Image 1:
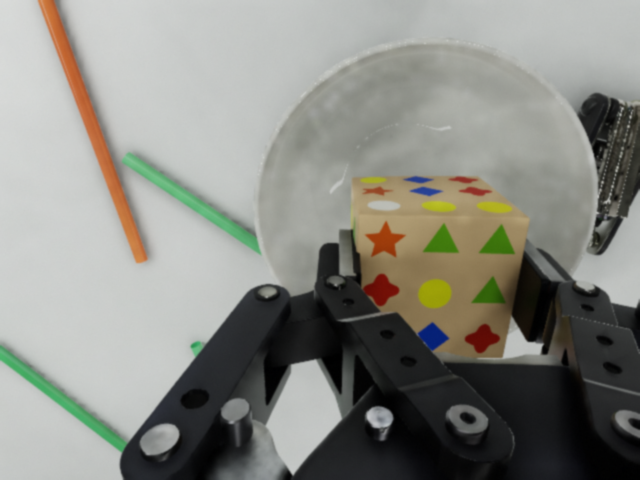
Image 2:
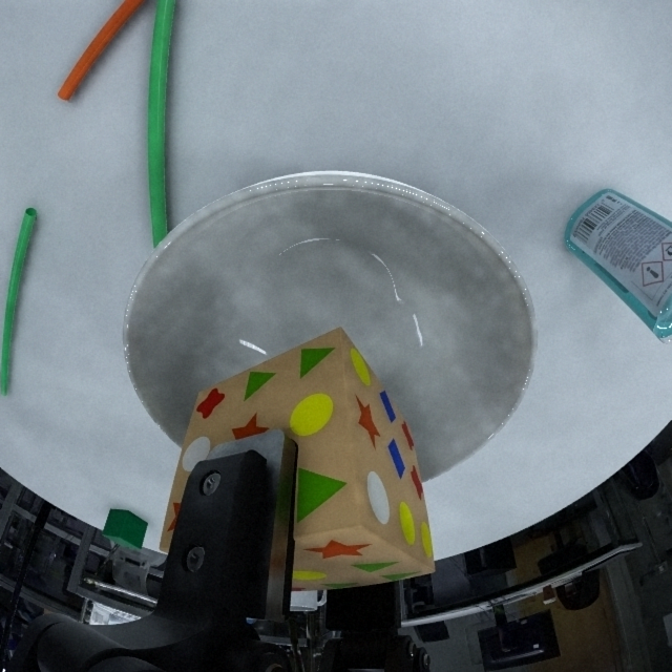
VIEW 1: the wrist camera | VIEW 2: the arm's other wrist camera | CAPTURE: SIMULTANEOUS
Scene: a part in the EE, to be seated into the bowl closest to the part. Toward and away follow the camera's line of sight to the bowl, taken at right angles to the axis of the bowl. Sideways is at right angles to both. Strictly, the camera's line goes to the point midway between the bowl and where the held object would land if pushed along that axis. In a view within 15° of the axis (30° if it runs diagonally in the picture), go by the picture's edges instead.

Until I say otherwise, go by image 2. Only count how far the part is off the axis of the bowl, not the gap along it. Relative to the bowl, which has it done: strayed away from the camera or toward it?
toward
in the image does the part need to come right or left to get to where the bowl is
right
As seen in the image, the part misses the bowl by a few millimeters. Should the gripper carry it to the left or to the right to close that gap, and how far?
To the right, 6.3 mm
